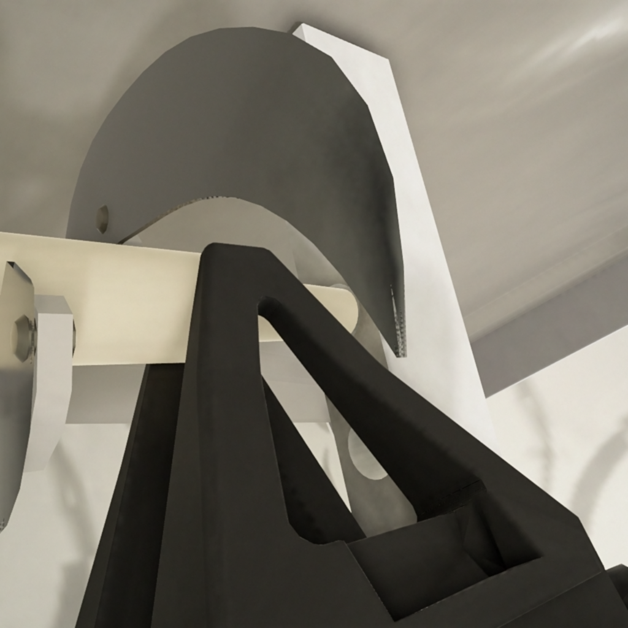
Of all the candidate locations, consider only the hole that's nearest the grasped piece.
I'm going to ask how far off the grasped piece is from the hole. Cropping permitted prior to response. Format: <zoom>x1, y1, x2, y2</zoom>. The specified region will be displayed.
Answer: <zoom>280, 250, 400, 370</zoom>
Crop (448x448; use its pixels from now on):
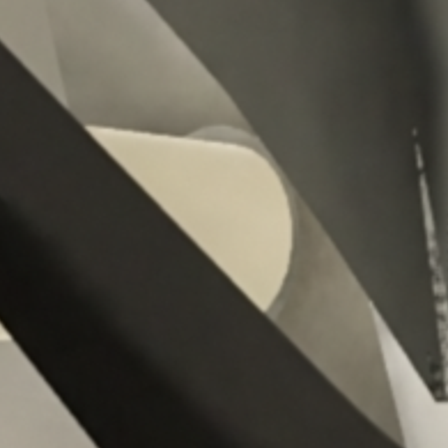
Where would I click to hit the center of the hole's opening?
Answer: (218, 237)
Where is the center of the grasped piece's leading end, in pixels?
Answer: (228, 237)
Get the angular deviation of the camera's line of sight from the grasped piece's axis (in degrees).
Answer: 48
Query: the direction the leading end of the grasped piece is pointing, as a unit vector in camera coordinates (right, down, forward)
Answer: [0.77, 0.03, 0.63]
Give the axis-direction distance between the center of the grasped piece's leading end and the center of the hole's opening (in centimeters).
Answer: 0.3
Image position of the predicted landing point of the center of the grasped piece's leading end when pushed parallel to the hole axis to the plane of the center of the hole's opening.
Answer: (260, 236)
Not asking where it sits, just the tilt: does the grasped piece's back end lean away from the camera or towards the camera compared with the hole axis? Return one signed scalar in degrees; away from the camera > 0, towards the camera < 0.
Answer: 3
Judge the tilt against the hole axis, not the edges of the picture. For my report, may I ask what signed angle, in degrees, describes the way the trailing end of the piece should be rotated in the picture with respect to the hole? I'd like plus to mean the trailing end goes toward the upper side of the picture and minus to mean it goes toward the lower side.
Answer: -3°
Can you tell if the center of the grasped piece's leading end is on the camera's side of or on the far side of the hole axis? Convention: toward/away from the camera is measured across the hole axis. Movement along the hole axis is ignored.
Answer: Camera's side
